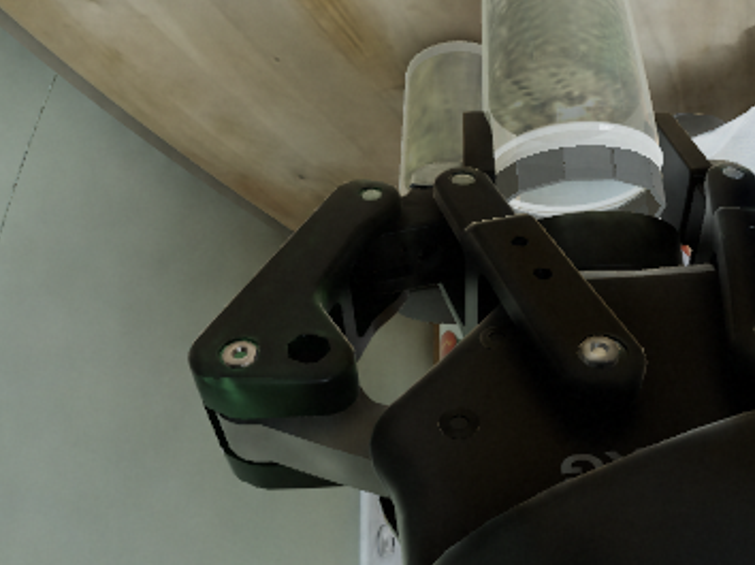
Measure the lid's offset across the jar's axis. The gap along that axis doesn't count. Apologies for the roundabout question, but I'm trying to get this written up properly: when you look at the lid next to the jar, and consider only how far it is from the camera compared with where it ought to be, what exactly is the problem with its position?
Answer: It's too far from the camera

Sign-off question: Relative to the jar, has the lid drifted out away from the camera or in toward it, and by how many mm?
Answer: Out away from the camera, 3.7 mm

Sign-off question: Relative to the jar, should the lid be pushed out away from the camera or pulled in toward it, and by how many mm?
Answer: In toward the camera, 3.7 mm
